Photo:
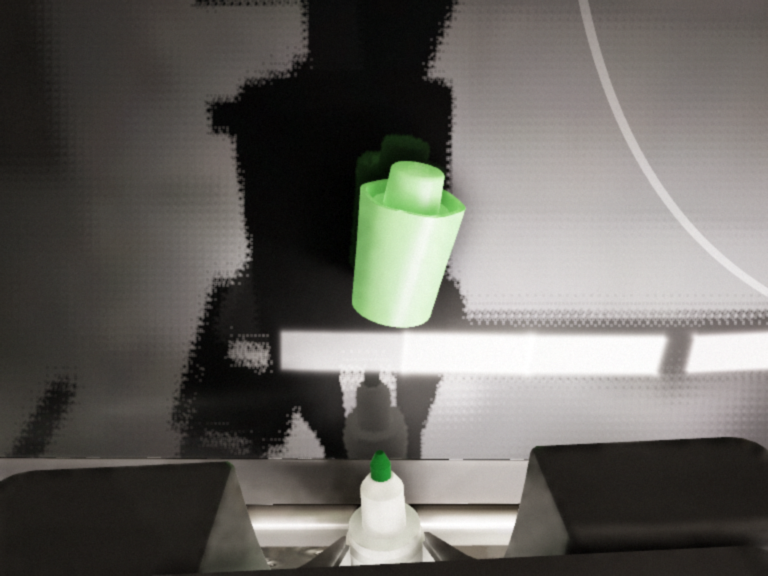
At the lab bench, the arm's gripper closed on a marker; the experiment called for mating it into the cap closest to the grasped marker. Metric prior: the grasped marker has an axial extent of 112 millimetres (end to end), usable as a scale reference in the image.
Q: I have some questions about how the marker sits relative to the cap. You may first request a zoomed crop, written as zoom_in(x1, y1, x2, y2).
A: zoom_in(220, 246, 550, 576)
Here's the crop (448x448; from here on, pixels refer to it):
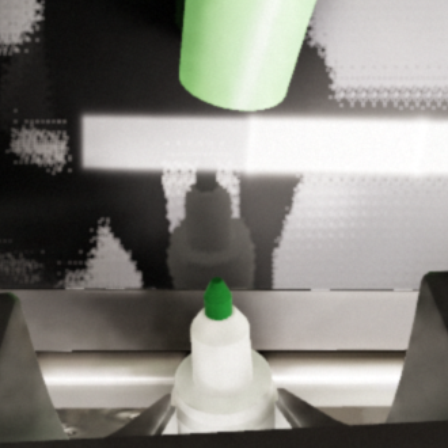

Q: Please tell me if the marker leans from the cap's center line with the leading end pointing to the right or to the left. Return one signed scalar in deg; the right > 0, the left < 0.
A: -12.8

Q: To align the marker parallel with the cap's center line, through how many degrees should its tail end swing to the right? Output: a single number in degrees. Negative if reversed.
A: -12.8

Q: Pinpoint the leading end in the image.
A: (216, 279)

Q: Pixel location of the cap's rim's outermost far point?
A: (237, 60)

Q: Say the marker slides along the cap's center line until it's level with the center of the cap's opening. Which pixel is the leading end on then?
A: (252, 108)

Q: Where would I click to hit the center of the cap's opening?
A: (232, 82)

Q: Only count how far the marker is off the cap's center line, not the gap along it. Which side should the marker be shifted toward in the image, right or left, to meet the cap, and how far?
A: Left, 3.5 mm

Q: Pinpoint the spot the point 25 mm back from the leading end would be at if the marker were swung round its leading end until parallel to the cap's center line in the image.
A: (192, 395)

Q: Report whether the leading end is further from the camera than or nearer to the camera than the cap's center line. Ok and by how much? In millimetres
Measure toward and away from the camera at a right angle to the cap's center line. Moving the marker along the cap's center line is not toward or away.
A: Nearer, 6.4 mm

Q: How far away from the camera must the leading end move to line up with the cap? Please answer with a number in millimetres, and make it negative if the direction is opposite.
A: 6.4

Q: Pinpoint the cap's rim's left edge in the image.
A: (184, 72)

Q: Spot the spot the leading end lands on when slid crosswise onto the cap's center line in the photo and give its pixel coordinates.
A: (200, 248)

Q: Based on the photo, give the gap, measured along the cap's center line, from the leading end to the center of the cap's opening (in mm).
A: 30.6 mm
